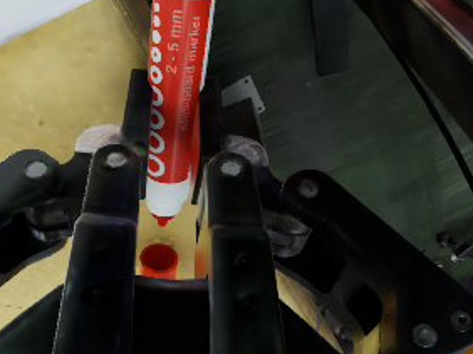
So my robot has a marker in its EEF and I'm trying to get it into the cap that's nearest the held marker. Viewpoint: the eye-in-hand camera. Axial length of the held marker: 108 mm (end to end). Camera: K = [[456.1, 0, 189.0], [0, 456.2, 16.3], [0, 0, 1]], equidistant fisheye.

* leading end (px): [162, 223]
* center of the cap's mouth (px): [159, 257]
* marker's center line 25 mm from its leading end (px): [167, 173]
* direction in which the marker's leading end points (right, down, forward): [-0.10, 0.94, 0.32]
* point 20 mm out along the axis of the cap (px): [161, 228]
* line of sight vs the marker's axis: 45.4 degrees
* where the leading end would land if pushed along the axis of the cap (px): [159, 265]
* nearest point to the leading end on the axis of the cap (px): [161, 216]
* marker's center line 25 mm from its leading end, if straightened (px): [165, 177]
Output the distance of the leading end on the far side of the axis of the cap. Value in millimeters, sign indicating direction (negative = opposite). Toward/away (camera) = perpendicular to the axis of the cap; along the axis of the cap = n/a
-4.0
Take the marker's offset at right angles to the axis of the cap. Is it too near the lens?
Yes
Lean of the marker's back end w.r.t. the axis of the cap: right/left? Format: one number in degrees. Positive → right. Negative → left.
1.0
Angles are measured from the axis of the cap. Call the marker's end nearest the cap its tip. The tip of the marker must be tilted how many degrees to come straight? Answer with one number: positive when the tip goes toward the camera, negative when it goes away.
-4.8°
